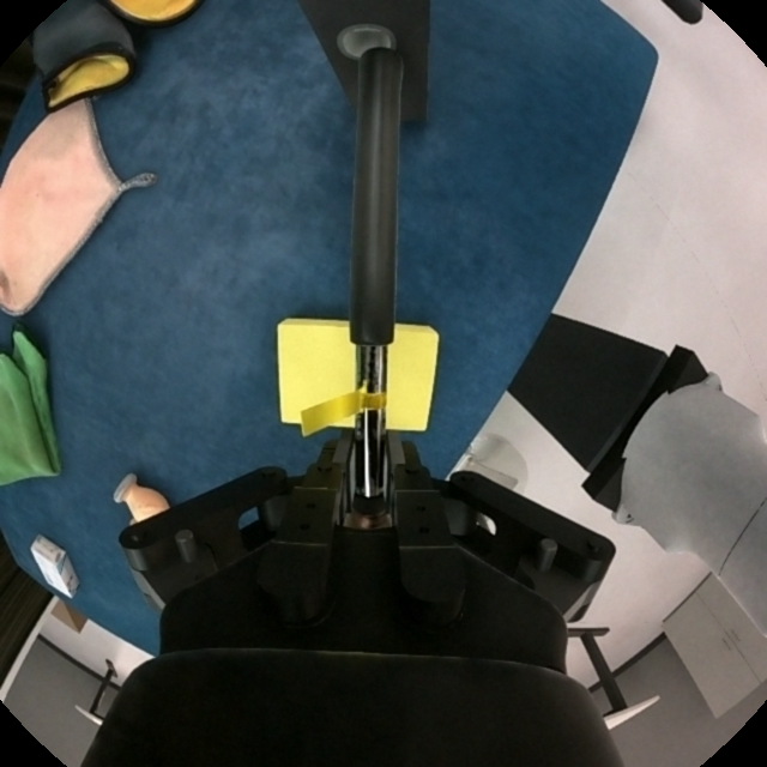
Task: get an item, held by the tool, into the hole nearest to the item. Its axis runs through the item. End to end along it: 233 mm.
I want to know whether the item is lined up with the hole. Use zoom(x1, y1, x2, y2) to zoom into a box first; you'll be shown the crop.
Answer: zoom(270, 0, 550, 280)
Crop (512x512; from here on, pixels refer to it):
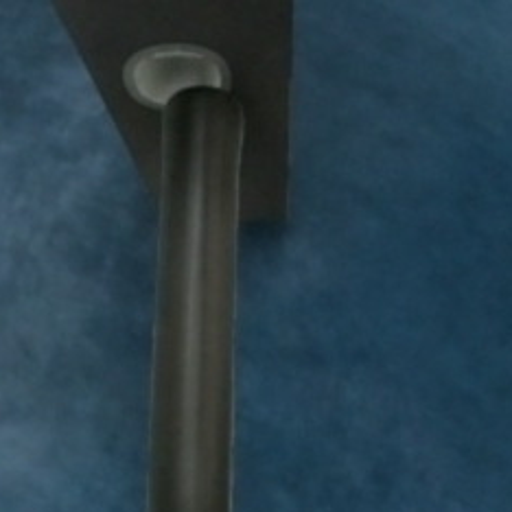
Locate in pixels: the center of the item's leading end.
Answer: x=203, y=110
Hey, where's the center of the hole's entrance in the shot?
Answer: x=177, y=79
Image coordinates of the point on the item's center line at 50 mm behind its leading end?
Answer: x=196, y=272
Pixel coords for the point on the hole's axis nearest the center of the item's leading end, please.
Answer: x=177, y=95
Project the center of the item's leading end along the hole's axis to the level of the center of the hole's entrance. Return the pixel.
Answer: x=203, y=94
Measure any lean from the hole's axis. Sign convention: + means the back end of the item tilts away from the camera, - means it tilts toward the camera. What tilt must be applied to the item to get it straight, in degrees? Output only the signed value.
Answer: +6
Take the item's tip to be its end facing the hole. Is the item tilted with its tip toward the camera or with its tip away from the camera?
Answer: It's tilted 6° with its tip away from the camera.
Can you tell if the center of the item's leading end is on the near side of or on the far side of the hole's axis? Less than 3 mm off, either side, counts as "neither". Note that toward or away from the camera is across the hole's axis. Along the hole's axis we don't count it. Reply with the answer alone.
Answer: Far side
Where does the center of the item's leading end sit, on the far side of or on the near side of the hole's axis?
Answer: Far side
